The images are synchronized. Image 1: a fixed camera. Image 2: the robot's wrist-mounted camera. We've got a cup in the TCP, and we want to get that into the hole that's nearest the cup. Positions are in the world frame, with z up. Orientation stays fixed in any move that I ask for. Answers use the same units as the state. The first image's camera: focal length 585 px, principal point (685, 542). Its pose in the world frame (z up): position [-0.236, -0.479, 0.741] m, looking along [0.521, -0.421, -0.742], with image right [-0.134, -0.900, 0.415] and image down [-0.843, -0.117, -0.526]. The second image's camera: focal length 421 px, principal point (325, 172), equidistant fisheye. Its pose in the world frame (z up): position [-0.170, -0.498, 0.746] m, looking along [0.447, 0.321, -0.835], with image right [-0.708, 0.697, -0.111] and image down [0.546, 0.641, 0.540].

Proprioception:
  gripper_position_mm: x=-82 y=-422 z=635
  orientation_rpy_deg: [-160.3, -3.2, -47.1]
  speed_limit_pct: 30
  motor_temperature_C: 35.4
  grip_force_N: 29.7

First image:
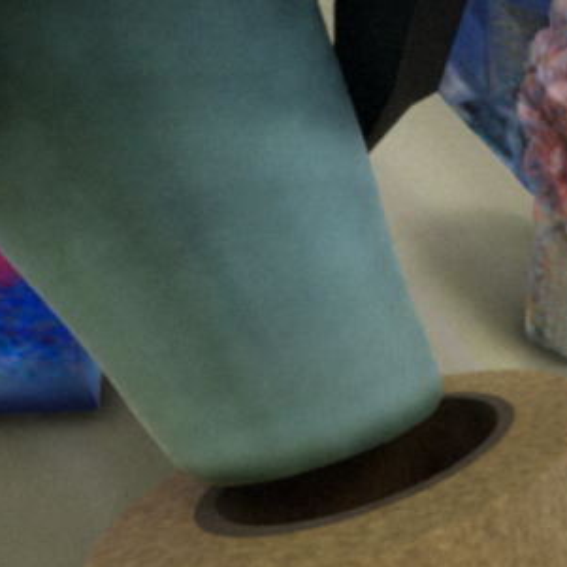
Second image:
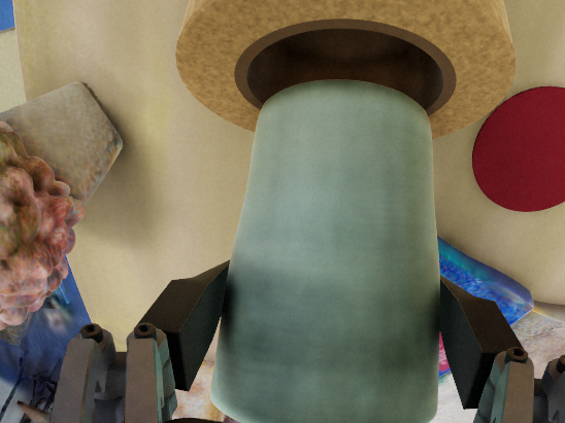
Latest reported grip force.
29.7 N
